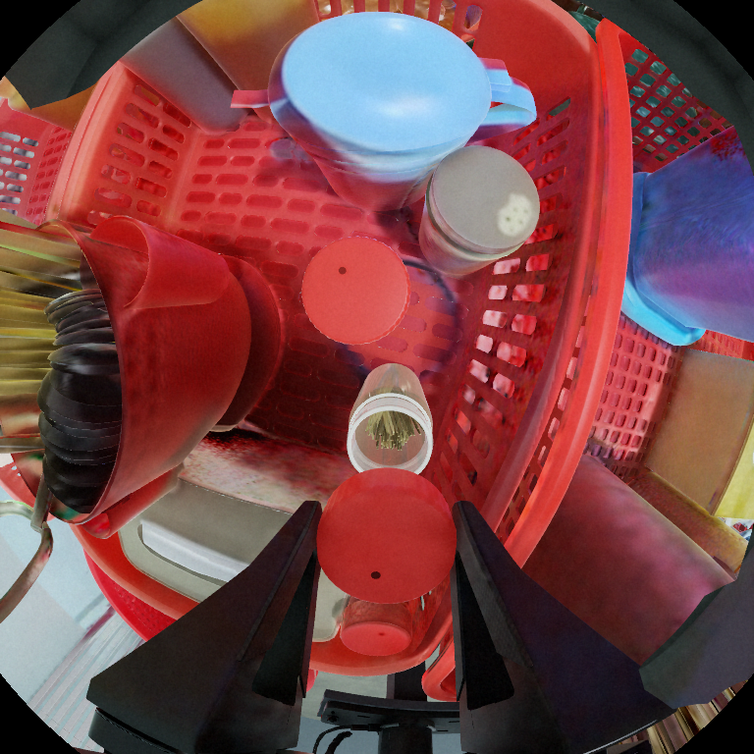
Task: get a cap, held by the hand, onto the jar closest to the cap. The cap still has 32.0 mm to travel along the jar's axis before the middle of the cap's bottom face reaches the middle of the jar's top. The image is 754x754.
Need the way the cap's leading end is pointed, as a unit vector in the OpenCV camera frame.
[0.03, -0.03, 1.00]

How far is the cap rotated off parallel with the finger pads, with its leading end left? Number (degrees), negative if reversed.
-0.1

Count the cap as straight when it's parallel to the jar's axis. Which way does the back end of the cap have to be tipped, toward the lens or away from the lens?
Away from the lens

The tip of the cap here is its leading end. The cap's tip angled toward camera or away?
away

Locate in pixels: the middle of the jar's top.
(389, 447)

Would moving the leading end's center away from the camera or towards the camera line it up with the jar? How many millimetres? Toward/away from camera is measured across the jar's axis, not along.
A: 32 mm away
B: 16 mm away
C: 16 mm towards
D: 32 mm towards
C

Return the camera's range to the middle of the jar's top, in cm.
13.3 cm

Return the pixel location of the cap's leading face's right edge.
(450, 527)

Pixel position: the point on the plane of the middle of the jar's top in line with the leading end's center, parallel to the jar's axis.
(388, 481)

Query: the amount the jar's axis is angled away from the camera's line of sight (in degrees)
23.0°

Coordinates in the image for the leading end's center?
(386, 527)

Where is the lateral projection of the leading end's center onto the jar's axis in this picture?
(387, 487)

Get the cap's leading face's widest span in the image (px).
128 px

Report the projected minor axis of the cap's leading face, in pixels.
110 px

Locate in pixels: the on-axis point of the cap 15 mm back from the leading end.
(386, 550)

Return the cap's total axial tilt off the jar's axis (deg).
9.2°
